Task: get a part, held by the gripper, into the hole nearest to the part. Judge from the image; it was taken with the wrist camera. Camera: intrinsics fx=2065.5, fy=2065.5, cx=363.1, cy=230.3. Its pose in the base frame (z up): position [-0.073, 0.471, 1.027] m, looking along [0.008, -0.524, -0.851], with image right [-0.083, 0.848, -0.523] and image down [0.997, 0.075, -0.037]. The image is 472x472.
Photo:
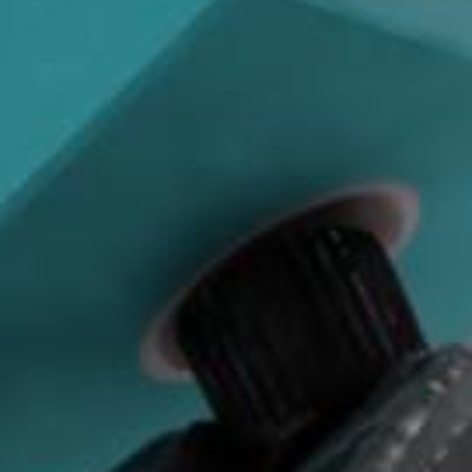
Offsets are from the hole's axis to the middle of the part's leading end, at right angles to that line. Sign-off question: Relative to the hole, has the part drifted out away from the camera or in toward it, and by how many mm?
In toward the camera, 9.4 mm
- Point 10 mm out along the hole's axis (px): [351, 391]
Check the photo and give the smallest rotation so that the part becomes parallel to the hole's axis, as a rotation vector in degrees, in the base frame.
[-2, 3, 5]
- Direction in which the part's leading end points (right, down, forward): [-0.42, -0.83, 0.37]
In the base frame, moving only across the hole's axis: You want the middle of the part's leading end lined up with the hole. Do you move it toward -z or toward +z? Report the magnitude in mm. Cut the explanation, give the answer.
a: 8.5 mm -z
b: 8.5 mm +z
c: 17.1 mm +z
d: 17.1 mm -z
a
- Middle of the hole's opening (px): [282, 284]
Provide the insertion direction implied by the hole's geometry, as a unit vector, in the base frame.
[-0.73, -0.68, 0.00]
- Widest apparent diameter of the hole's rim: 287 px
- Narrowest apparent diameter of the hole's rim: 101 px
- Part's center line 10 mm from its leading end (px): [335, 407]
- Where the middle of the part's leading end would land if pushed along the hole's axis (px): [252, 248]
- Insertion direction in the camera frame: [-0.52, -0.78, 0.35]
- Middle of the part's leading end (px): [276, 285]
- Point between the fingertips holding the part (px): [310, 358]
